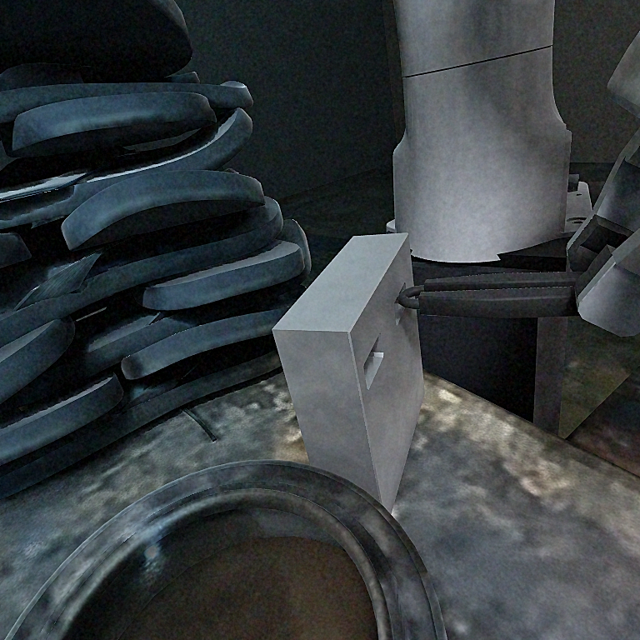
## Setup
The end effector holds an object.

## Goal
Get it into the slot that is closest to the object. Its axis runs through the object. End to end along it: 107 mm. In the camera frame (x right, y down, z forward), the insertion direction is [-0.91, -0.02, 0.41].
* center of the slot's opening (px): [401, 303]
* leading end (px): [397, 297]
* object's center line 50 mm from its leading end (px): [541, 293]
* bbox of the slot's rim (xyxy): [393, 280, 407, 327]
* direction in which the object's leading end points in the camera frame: [-0.91, 0.00, 0.42]
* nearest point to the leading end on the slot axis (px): [403, 303]
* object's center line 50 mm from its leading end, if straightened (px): [541, 296]
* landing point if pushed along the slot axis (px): [394, 297]

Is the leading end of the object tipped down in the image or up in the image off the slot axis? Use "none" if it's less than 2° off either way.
none

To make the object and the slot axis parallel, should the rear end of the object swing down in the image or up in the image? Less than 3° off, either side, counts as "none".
none

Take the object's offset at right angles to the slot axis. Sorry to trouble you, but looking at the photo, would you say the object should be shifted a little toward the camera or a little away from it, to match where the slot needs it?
away

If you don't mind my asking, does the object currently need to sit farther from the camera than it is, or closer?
farther

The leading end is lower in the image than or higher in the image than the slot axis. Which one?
higher

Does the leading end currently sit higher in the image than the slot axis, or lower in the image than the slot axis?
higher
